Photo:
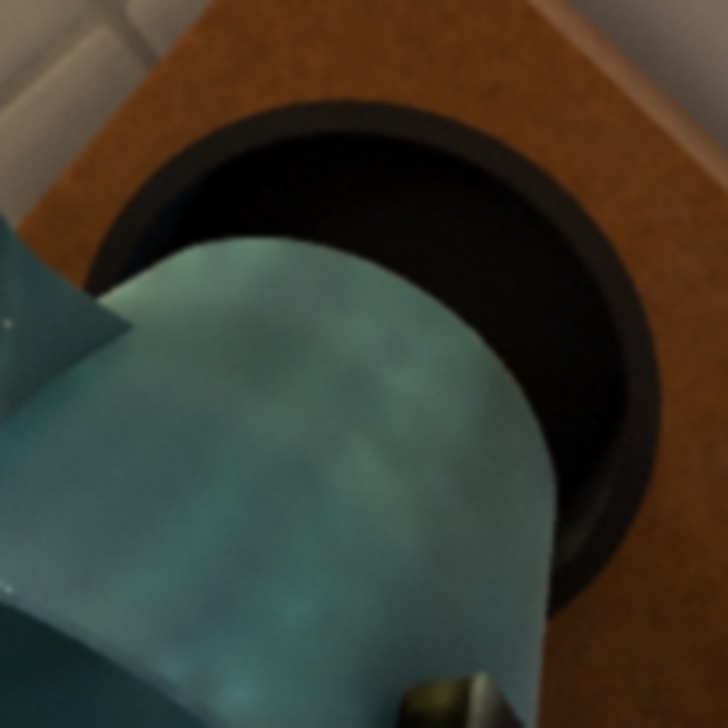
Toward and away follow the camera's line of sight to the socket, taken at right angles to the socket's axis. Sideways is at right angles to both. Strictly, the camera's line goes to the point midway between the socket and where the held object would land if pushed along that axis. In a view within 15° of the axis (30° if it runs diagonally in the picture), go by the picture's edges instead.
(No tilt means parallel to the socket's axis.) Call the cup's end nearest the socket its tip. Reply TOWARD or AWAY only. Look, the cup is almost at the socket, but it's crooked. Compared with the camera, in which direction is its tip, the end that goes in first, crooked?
TOWARD
